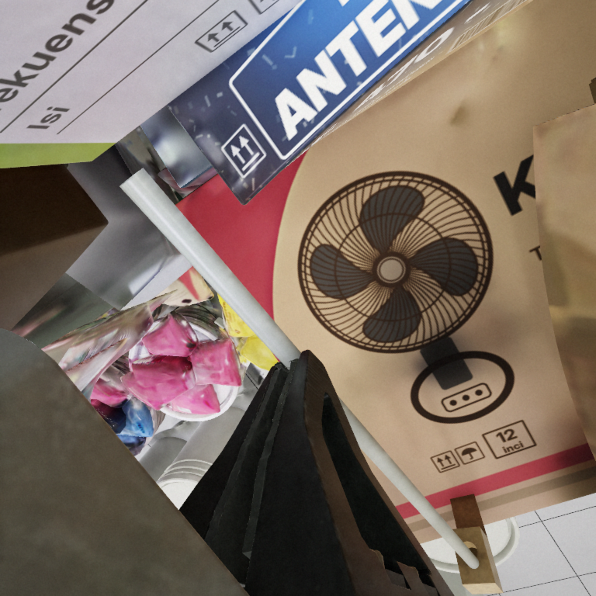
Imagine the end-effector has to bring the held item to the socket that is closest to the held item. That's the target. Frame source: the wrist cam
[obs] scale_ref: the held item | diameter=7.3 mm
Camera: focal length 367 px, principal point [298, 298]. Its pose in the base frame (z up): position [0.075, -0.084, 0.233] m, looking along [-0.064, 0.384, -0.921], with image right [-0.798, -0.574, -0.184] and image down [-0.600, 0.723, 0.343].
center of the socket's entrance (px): [468, 550]
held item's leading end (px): [473, 562]
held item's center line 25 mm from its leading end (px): [461, 549]
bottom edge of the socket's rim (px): [471, 560]
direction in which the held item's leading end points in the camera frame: [0.52, 0.68, 0.51]
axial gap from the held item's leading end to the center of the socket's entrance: 1.4 mm
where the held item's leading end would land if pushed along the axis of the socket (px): [473, 562]
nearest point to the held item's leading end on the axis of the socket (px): [468, 550]
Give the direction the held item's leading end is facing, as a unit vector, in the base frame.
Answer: [-0.86, 0.39, -0.33]
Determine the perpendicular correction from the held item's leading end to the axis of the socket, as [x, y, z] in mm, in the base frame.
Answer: [2.6, -0.7, -6.4]
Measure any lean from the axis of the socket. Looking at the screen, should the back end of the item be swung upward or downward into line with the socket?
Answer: downward
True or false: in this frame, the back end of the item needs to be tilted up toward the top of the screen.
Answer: False
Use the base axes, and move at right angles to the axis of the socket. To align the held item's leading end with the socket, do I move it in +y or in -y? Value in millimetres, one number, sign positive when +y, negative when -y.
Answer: -0.7
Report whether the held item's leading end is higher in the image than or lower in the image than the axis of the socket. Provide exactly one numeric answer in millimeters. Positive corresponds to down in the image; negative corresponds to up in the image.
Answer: 6.9
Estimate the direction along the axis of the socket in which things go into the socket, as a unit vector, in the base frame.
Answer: [-0.82, 0.42, -0.39]
